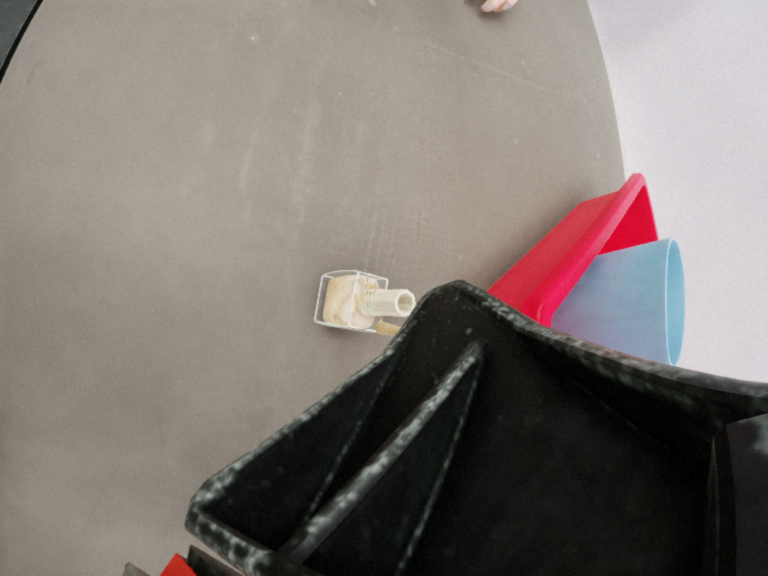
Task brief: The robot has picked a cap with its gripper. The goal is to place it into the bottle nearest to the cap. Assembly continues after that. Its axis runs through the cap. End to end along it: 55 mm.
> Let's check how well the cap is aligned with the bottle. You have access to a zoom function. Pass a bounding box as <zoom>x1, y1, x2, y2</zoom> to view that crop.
<zoom>260, 240, 440, 420</zoom>
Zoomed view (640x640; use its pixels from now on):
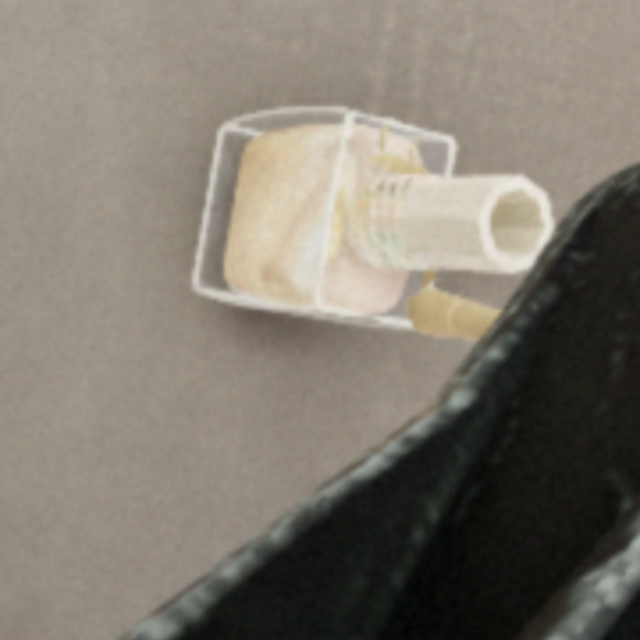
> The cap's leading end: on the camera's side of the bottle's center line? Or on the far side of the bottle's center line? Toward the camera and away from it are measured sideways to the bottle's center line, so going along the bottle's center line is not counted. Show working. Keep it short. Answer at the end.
Leading end at (412,307), bottle at (516,224)
Gap along the axis ≈ 9.2 mm
Pushed straight in, it lands at (363,302)
Its miss has a component of 148.3 px towards the camera
Scale that way ≈ 7.38 px/mm
Offset = 148.3 / 7.38 = 20.1 mm
Answer: camera's side
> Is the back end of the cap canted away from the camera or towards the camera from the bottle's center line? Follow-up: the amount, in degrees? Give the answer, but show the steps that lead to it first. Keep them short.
If it were straight, the cap would be seen about 35° from end-on
It's seen about 30° from end-on
Its back end leans 35 - 30 = 5° towards the camera, so its leading end points away from the camera
Answer: towards, 5°
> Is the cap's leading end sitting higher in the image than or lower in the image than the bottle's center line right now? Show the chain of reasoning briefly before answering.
Leading end at (412,307), bottle at (516,224)
Gap along the axis ≈ 9.2 mm
Pushed straight in, it lands at (363,302)
Its miss has a component of 87.2 px down in the image
Scale that way ≈ 9.1 px/mm
Offset = 87.2 / 9.1 = 9.6 mm
Answer: lower
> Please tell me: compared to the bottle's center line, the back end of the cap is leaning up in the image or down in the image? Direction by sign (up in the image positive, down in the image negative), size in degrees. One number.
-3
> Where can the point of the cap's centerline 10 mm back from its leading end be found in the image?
(465,319)
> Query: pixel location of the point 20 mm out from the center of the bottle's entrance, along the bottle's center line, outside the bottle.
(638,227)
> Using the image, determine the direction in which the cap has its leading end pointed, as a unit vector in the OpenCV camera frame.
[-0.51, -0.02, 0.86]
